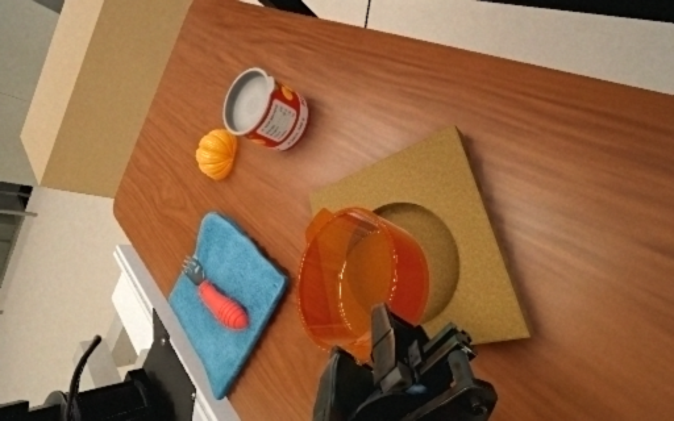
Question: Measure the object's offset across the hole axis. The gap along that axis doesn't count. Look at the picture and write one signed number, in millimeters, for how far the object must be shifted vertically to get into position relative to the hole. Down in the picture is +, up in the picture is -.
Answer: -14.6 mm
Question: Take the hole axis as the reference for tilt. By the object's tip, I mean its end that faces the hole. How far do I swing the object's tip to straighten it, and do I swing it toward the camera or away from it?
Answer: 13°, away from the camera
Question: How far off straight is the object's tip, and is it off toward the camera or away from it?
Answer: 13°, toward the camera
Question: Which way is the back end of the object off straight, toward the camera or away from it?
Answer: Away from the camera, by 13°.
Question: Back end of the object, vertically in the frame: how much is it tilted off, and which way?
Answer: 10°, up
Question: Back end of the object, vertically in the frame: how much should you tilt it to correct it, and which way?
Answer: 10°, down
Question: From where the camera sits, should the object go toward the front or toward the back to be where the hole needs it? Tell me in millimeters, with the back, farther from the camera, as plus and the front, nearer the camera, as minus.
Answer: -7.0 mm
